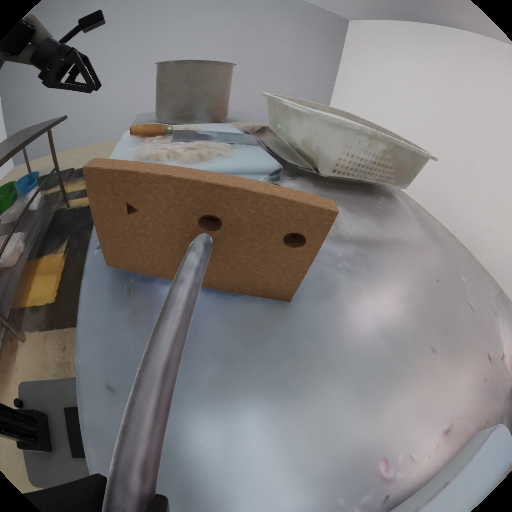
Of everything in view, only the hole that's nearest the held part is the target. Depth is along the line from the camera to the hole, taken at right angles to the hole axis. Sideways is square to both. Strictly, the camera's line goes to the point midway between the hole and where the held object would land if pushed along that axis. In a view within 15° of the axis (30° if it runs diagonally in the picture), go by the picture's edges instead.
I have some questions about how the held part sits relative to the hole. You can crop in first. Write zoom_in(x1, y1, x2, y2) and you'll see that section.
zoom_in(140, 180, 250, 290)
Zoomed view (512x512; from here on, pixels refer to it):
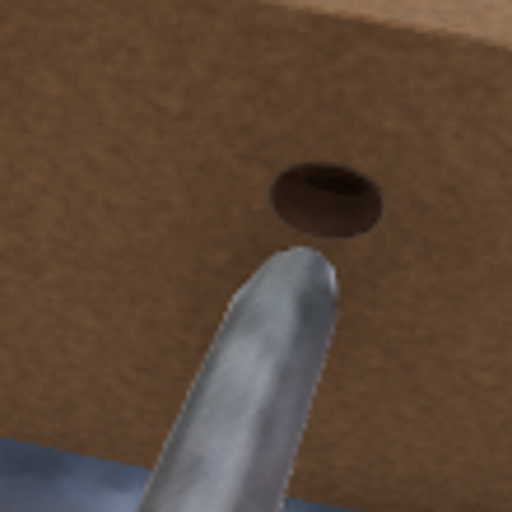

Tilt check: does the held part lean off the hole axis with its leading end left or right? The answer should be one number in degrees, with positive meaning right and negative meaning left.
2

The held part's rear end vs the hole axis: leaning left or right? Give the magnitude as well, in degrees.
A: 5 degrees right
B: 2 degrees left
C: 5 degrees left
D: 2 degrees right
B

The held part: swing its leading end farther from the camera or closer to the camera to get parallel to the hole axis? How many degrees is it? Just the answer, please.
closer, 7 degrees

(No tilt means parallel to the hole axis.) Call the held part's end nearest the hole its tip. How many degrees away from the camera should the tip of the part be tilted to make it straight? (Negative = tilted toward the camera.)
-7°
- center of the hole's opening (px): (325, 202)
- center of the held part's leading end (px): (305, 259)
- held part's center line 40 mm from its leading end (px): (237, 440)
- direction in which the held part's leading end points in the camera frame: [0.03, -0.59, 0.81]
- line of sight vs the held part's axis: 34 degrees
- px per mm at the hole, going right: 6.4
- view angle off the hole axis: 37 degrees
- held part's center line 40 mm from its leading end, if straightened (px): (239, 469)
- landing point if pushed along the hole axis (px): (323, 205)
